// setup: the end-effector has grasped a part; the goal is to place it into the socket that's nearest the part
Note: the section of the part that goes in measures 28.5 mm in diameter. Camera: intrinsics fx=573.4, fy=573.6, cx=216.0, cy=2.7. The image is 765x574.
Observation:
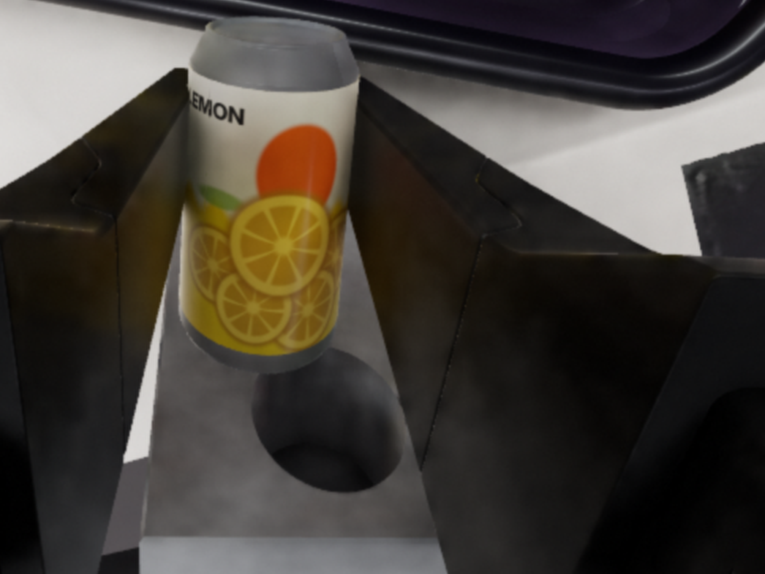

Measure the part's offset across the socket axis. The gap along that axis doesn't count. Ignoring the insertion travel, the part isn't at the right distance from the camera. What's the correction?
Move it farther from the camera.
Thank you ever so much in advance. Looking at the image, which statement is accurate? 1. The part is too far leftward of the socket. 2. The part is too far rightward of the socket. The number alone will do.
1
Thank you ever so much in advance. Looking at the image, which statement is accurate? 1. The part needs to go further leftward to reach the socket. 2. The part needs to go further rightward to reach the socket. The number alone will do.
2
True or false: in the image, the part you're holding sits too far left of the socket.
True
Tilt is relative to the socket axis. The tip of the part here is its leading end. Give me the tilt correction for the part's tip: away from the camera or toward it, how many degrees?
Away from the camera, 7°
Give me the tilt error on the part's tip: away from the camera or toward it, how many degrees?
Toward the camera, 7°
